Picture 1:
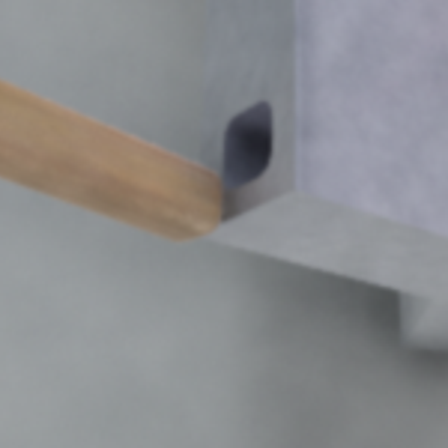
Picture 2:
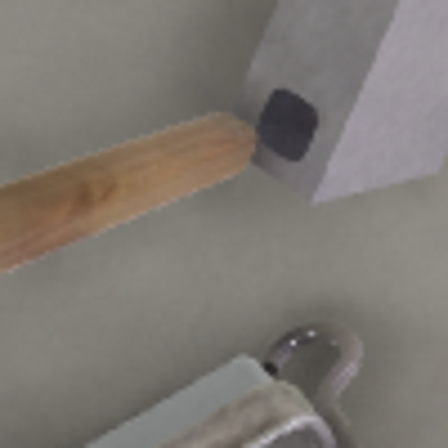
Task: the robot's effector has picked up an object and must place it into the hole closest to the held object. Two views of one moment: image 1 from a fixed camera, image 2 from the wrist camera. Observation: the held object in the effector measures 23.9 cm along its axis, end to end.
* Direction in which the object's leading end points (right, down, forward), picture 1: [0.70, 0.37, 0.61]
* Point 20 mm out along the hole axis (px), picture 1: (82, 92)
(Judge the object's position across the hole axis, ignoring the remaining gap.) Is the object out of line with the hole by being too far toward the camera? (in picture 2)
No
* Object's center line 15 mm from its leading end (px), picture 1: (95, 167)
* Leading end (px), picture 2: (233, 140)
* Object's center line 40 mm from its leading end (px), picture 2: (76, 200)
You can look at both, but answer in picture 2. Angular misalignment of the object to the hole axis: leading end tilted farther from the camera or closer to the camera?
Farther
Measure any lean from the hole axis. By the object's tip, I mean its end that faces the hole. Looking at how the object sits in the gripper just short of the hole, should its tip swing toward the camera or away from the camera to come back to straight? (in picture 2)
Its tip should swing 8° toward the camera.
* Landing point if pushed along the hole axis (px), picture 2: (238, 139)
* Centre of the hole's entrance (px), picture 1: (247, 145)
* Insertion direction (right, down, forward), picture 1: [0.80, 0.31, 0.51]
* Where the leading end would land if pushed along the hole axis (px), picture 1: (212, 212)
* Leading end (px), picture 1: (204, 210)
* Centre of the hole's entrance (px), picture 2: (287, 124)
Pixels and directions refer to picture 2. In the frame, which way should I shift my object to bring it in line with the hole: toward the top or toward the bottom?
top
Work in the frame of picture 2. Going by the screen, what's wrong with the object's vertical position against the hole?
It's low
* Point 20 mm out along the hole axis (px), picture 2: (198, 140)
